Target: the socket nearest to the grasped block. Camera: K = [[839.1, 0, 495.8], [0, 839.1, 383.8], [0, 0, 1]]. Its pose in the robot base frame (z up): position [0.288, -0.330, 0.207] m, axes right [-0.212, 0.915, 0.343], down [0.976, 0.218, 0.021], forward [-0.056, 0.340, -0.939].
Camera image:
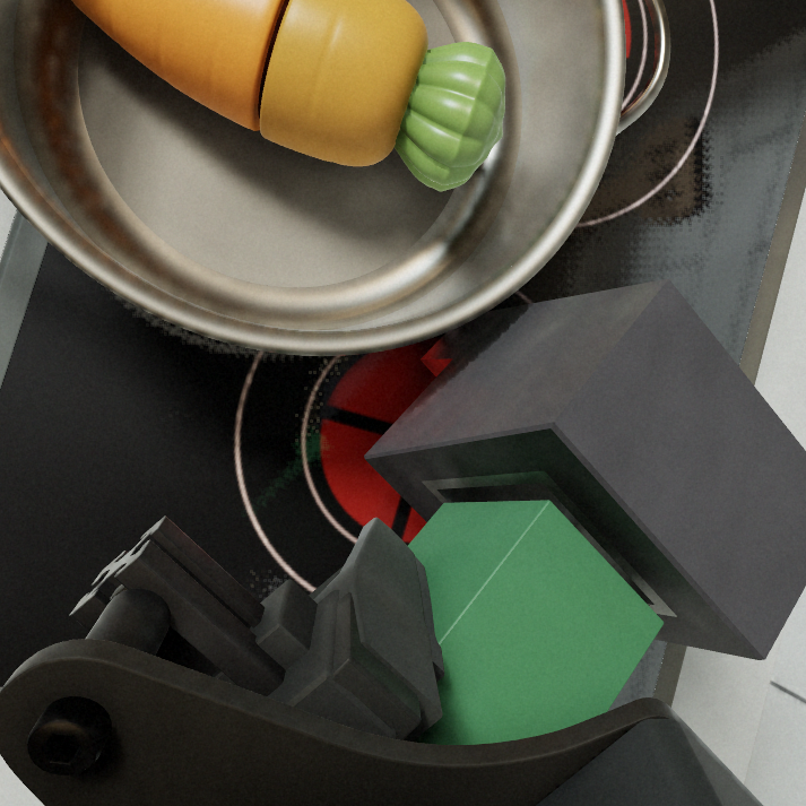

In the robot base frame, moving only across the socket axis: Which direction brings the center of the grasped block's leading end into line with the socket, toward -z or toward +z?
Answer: -z
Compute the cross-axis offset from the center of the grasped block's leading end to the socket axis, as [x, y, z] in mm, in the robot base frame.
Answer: [1.5, -0.4, -6.5]
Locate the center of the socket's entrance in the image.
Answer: [535, 542]
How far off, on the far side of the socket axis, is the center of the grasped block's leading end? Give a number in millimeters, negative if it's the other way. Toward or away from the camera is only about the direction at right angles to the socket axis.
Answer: -6
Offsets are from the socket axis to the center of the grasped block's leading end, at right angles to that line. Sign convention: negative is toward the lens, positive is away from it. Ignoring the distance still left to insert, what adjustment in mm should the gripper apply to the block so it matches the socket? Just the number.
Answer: 6
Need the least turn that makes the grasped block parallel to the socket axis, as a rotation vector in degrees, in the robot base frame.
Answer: [-1, -1, 0]
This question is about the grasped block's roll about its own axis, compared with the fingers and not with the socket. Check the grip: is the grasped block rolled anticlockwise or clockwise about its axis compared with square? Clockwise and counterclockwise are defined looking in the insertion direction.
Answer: Anticlockwise
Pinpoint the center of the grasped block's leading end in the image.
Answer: [544, 556]
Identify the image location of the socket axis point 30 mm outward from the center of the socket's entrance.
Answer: [424, 690]
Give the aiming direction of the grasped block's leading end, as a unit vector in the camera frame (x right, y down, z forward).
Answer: [0.60, -0.68, 0.42]
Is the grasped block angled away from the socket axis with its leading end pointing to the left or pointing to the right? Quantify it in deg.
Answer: 0°
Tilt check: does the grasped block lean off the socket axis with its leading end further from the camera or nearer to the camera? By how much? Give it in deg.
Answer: 1° nearer
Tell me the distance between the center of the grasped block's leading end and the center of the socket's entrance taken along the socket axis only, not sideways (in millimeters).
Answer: 3
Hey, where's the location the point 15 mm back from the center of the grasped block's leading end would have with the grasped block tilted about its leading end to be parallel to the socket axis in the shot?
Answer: [488, 631]
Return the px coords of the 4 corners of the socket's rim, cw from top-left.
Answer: [436, 489], [542, 482], [655, 605], [530, 586]
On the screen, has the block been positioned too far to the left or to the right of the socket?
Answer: It has been positioned too far to the right.
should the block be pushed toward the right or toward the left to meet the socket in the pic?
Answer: toward the left
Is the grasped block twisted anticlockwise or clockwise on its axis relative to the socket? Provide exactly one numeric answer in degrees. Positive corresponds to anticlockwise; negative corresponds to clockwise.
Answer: +1
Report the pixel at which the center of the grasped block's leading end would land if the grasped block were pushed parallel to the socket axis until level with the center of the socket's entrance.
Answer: [555, 541]
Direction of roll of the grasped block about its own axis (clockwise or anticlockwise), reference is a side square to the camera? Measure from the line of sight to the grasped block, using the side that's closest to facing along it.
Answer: Clockwise
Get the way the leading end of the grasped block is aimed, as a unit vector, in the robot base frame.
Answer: [-0.82, 0.54, -0.20]
